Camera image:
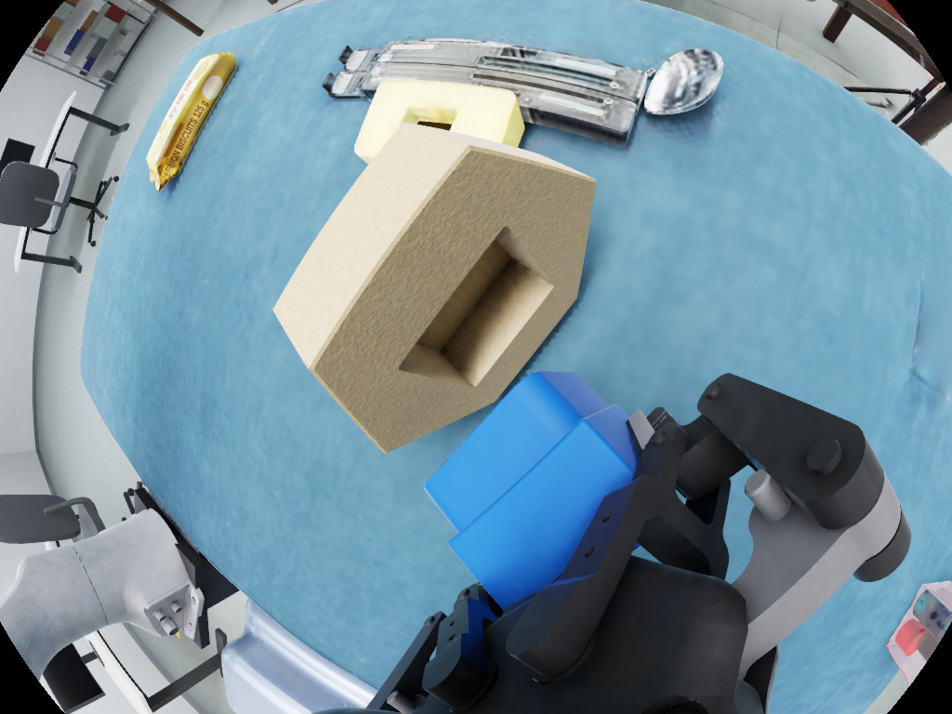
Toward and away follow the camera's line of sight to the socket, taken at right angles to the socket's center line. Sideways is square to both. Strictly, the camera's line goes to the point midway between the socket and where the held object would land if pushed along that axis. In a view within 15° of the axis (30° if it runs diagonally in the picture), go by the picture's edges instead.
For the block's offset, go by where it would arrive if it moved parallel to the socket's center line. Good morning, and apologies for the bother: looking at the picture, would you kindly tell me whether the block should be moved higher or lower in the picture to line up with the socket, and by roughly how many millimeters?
Higher, by 26.7 mm

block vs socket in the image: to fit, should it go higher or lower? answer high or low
high

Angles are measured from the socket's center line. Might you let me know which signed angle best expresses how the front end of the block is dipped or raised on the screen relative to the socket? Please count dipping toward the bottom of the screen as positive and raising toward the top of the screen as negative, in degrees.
-5°

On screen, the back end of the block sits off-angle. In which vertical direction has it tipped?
Down

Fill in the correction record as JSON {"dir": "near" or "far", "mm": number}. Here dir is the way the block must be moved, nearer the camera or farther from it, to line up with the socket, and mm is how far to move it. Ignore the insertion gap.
{"dir": "far", "mm": 3.5}

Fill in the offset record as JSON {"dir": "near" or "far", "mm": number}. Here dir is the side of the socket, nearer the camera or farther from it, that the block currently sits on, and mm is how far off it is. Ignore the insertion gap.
{"dir": "near", "mm": 3.5}

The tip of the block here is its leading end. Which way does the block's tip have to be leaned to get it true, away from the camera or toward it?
Away
